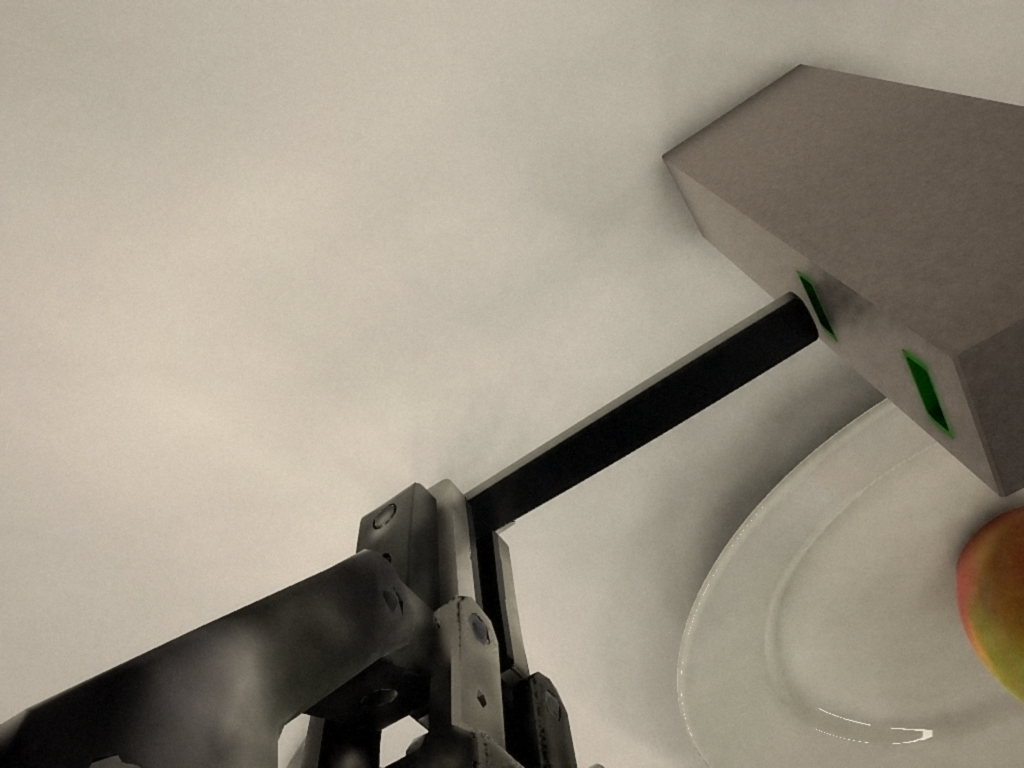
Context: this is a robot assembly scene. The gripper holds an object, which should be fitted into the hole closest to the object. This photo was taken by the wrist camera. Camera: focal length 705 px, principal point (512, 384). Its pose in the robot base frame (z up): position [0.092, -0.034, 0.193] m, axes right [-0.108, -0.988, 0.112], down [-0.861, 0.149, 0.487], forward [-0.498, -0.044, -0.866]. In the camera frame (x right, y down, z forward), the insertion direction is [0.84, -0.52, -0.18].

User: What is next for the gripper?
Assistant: Move the object 1.6 mm toward the viewer. Then slide it straight in.
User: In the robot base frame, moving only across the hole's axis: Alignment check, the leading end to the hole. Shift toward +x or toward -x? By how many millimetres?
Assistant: 1.1 mm +x
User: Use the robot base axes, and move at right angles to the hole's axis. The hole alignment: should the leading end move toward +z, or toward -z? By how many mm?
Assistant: 1.1 mm +z
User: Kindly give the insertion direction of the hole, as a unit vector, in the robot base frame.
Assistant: [0.45, -0.89, 0.00]
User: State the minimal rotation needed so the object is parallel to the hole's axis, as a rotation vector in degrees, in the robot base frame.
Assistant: [1, 1, -1]
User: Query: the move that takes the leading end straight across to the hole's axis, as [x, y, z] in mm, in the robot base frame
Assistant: [1.1, 0.5, 1.1]
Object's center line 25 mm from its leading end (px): (691, 382)
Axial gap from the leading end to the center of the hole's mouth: 1.7 mm
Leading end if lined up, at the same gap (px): (808, 310)
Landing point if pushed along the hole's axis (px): (816, 308)
